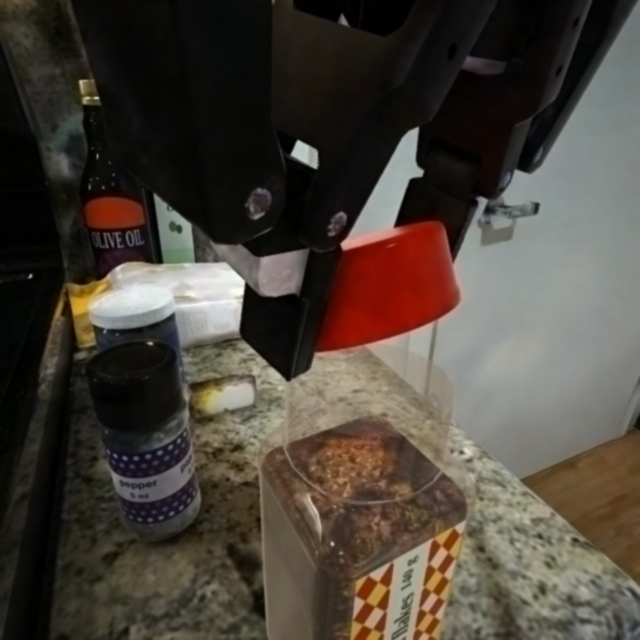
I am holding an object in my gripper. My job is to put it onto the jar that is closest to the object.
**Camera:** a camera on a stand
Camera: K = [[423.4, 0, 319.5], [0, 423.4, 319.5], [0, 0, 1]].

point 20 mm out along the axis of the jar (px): x=372, y=321

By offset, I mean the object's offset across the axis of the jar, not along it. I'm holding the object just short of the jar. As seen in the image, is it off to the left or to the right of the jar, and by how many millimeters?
To the left, 3 mm

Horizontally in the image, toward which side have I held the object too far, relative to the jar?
The left.
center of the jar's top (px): x=368, y=380
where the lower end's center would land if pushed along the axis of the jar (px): x=358, y=371
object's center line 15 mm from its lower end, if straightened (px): x=364, y=269
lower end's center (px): x=361, y=317
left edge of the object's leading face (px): x=270, y=338

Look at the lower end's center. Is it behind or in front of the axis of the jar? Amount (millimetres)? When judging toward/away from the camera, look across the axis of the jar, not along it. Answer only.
5 mm behind

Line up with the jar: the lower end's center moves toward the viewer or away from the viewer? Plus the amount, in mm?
5 mm toward

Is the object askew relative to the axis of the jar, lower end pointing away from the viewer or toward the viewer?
toward

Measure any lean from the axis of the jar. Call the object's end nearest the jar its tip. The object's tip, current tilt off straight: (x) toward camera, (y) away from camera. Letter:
x
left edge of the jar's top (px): x=285, y=374
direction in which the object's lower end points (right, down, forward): [0.26, 0.94, 0.21]
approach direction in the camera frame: [-0.01, 0.90, 0.43]

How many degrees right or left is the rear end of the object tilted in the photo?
17° left.

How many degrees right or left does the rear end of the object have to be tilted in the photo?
17° right.
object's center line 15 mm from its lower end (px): x=349, y=268
